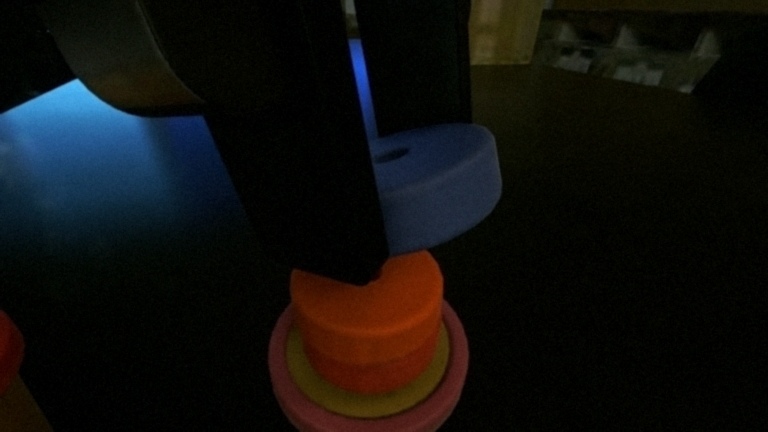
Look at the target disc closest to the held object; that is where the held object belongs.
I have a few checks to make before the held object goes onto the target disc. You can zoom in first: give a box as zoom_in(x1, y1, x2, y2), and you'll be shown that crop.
zoom_in(170, 72, 530, 432)
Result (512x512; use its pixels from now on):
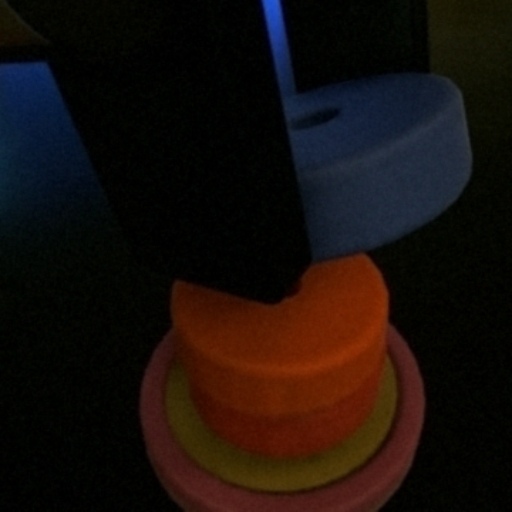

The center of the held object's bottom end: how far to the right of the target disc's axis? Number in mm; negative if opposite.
+7.6

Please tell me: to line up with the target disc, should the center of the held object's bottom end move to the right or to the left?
Left

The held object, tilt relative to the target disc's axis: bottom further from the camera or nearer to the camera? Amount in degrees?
5° nearer

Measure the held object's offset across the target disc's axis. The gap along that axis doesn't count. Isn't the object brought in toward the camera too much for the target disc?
Yes

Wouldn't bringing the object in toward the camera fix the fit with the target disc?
No

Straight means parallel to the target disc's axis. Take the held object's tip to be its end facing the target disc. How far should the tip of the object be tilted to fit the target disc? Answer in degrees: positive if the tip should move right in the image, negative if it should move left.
-19°

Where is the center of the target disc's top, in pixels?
(281, 283)

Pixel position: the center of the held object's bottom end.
(335, 191)

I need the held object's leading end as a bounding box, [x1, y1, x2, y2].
[210, 137, 473, 272]

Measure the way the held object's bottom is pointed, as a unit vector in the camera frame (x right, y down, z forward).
[0.29, 0.86, 0.41]

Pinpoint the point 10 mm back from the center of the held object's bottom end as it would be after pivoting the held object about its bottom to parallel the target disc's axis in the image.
(340, 124)

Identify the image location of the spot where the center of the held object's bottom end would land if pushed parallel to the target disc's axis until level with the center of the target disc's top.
(326, 303)

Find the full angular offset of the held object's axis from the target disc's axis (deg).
20
